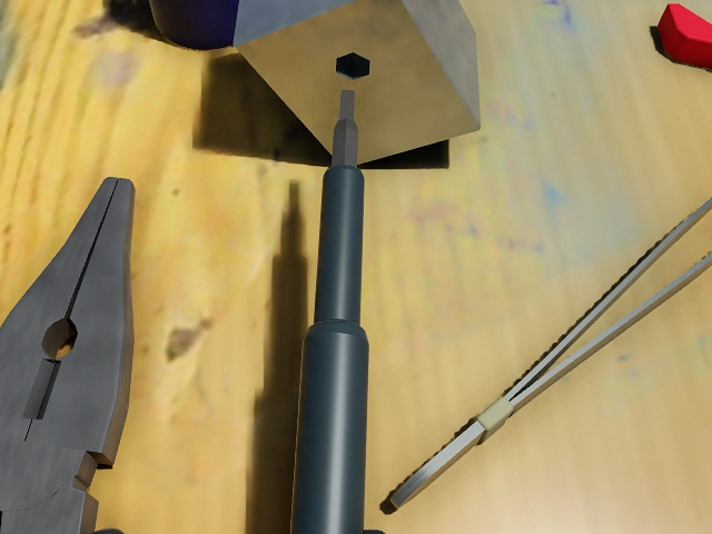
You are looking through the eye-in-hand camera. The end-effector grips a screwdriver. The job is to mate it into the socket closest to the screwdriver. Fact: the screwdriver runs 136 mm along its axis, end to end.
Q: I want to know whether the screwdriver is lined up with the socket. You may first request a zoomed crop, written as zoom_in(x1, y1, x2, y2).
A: zoom_in(240, 10, 450, 220)
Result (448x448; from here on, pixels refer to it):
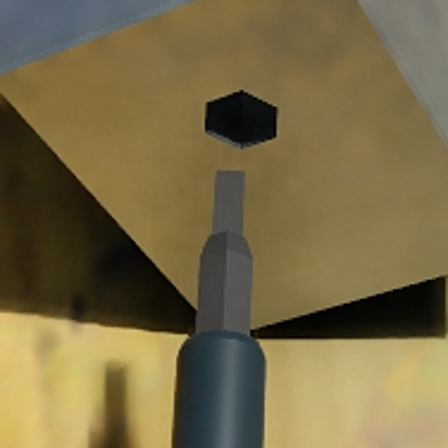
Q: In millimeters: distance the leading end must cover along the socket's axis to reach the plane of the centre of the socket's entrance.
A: 6.0 mm
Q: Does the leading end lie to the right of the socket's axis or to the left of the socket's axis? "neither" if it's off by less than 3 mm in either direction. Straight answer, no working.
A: neither
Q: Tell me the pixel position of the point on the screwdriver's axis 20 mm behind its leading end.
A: (220,377)
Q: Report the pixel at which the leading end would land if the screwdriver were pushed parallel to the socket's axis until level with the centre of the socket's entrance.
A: (232,118)
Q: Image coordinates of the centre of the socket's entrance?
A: (241,120)
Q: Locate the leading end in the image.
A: (230,171)
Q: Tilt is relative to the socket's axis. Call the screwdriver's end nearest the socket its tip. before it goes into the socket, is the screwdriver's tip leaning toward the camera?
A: yes
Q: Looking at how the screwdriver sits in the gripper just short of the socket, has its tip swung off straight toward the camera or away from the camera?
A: Its tip has swung 4° toward the camera.
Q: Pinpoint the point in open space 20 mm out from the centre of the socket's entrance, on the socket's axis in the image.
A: (232,307)
